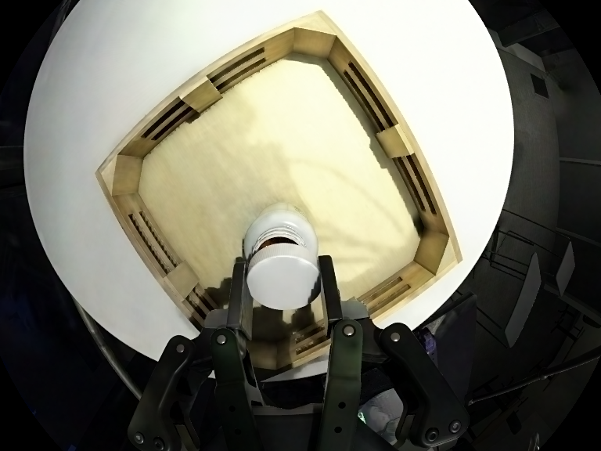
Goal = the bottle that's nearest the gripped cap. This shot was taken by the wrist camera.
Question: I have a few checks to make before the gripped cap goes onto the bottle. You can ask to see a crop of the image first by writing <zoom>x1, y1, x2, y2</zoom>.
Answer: <zoom>230, 210, 350, 330</zoom>
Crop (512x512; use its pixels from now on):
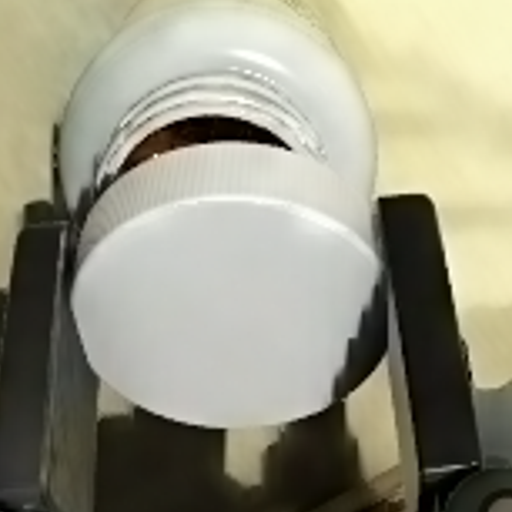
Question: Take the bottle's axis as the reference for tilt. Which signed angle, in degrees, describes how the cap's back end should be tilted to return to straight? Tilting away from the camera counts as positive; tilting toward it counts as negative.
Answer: -18.1°
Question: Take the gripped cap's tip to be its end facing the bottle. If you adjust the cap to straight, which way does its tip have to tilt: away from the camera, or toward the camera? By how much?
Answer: Away from the camera, 18.1 degrees
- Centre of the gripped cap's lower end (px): (233,269)
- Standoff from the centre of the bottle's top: 18.5 mm
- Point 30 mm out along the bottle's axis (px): (206,305)
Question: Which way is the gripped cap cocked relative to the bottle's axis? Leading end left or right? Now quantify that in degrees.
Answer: Left, 0.9 deg
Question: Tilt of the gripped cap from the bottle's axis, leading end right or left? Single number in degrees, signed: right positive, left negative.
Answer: -0.9
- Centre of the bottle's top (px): (213,218)
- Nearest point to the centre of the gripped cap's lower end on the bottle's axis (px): (209,267)
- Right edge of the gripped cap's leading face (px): (386,273)
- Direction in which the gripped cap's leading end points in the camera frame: [-0.05, -0.50, 0.87]
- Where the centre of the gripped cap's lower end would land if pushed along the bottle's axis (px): (234,219)
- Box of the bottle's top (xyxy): [95, 104, 330, 323]
